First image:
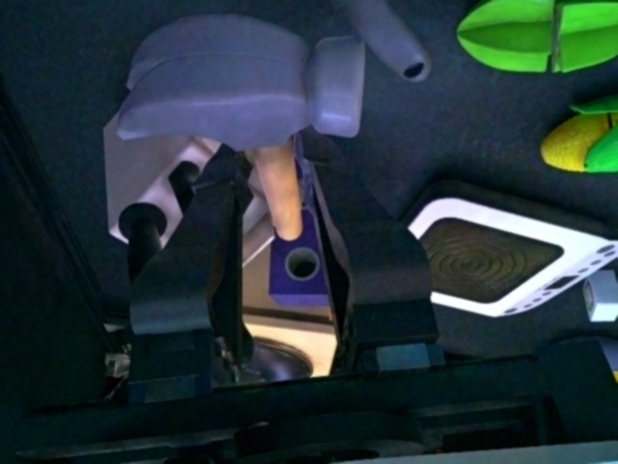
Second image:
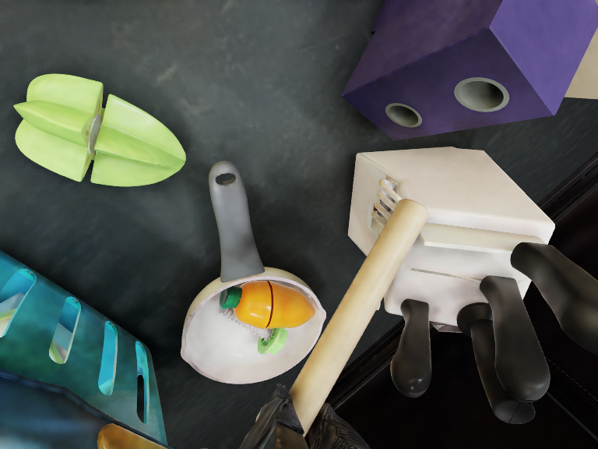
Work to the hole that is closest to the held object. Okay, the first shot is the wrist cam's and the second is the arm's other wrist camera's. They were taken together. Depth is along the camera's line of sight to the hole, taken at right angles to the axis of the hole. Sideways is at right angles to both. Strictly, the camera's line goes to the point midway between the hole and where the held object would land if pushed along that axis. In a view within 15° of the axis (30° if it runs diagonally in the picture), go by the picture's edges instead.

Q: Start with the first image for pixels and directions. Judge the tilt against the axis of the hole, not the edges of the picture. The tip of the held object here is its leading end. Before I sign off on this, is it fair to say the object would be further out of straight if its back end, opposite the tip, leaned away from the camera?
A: No
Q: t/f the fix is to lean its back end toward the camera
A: false
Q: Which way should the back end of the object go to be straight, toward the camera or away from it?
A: Away from the camera, by 2°.
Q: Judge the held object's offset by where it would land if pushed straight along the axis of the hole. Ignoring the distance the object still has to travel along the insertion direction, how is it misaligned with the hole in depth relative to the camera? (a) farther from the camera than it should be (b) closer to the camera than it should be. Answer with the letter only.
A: a
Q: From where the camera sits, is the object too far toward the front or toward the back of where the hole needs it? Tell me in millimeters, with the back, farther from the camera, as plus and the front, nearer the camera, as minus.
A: +6.8 mm
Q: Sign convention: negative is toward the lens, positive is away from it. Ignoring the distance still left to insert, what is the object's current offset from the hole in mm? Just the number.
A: 6.8
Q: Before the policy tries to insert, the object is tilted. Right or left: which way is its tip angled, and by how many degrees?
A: Left, 3 degrees
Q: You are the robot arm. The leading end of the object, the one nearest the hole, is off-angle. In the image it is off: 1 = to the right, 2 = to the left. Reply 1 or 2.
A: 2
